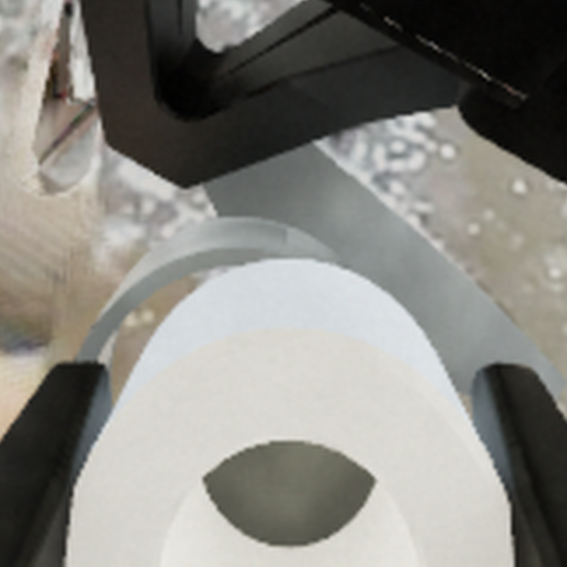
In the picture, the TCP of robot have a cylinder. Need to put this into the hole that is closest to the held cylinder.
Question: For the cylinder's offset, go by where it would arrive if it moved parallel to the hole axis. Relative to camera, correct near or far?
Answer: Far
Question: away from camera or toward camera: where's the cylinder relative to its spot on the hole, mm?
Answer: toward camera, 3.4 mm
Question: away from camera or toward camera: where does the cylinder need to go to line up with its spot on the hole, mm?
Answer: away from camera, 3.4 mm
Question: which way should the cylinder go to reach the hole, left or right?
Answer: left
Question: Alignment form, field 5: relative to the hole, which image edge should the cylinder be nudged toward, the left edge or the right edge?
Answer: Left edge
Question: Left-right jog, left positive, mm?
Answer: 5.9 mm
